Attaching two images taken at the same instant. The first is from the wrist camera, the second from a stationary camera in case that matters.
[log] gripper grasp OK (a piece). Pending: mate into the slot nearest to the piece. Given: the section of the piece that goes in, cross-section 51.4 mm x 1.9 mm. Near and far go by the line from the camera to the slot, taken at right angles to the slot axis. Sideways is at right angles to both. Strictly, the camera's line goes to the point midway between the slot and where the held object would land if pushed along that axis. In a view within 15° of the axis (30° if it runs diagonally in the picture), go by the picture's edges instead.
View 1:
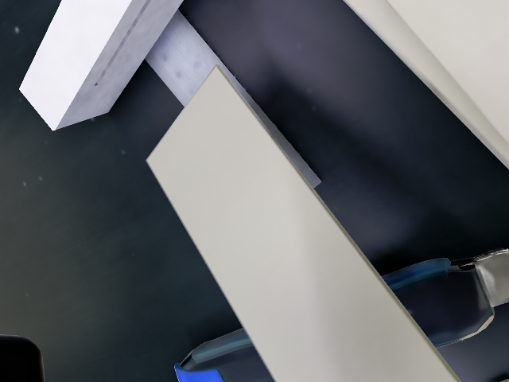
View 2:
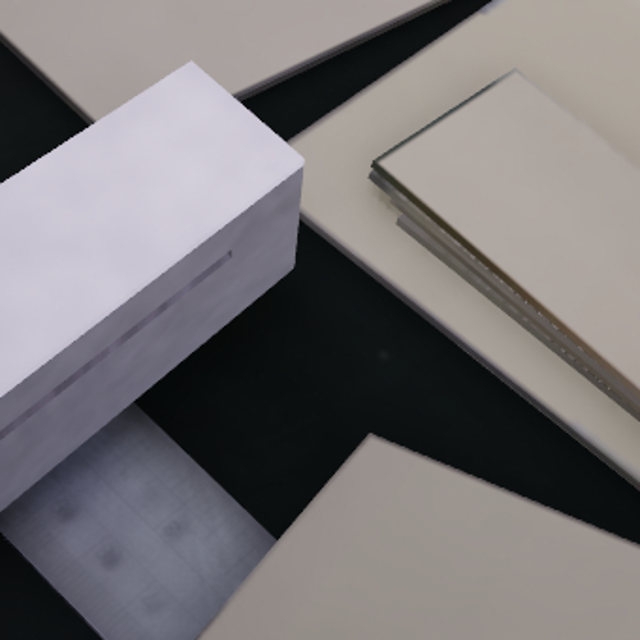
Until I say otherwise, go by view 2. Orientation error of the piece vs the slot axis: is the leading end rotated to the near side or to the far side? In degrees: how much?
Far side, 20°
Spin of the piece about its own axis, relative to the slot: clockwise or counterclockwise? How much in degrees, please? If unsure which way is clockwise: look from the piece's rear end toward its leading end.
Clockwise, 11°
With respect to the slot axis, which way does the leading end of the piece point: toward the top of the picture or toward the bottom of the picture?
Down
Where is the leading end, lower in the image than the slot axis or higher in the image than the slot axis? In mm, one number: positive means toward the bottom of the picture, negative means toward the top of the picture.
3.1
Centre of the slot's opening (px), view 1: (122, 42)
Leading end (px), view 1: (180, 115)
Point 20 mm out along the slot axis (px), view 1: (154, 80)
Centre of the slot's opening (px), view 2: (86, 368)
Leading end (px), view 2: (257, 569)
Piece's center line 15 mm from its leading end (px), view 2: (351, 614)
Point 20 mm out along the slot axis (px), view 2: (187, 465)
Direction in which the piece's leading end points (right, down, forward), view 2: [-0.89, -0.26, 0.37]
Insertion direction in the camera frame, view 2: [-0.76, -0.63, 0.18]
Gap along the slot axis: 36.3 mm
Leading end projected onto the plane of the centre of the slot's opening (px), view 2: (70, 387)
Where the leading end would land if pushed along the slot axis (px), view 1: (123, 46)
